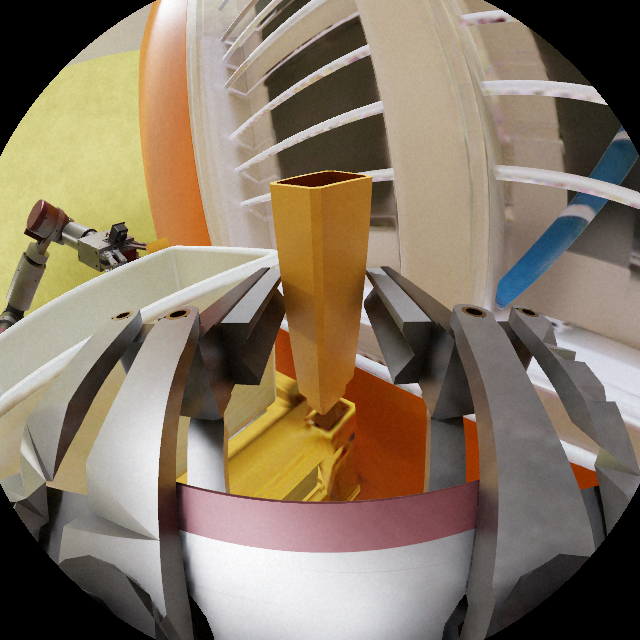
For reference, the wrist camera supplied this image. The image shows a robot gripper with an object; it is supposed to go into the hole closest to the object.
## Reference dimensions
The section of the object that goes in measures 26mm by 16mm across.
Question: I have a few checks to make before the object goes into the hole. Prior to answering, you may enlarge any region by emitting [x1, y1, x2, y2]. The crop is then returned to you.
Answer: [220, 240, 410, 430]
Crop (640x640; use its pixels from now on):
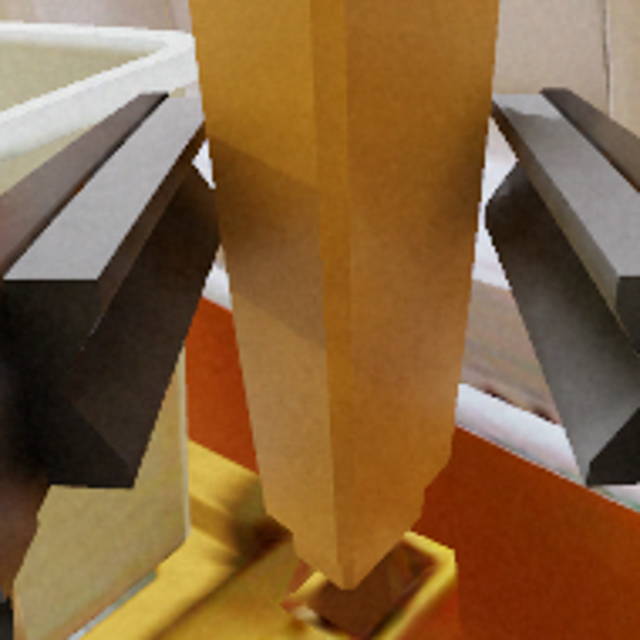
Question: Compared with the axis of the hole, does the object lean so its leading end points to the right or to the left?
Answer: left
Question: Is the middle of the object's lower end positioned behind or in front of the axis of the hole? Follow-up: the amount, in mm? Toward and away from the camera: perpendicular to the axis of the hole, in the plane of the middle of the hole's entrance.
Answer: 0.4 mm behind
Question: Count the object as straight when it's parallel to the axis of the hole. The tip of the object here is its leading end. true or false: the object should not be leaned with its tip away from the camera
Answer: true
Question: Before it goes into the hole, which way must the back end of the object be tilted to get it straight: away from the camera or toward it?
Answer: The back end must be tilted 17° away from the camera.
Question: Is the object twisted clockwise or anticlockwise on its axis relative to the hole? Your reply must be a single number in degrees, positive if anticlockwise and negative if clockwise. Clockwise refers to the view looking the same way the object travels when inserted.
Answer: -1
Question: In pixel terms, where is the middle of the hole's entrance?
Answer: [367, 581]
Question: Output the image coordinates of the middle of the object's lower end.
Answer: [359, 530]
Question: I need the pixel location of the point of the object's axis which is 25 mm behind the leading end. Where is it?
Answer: [358, 465]
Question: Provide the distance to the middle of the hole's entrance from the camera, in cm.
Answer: 19.1 cm
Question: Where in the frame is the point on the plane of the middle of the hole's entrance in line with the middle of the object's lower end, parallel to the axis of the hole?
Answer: [368, 580]
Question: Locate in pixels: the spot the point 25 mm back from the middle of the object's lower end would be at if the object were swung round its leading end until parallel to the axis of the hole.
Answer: [343, 439]
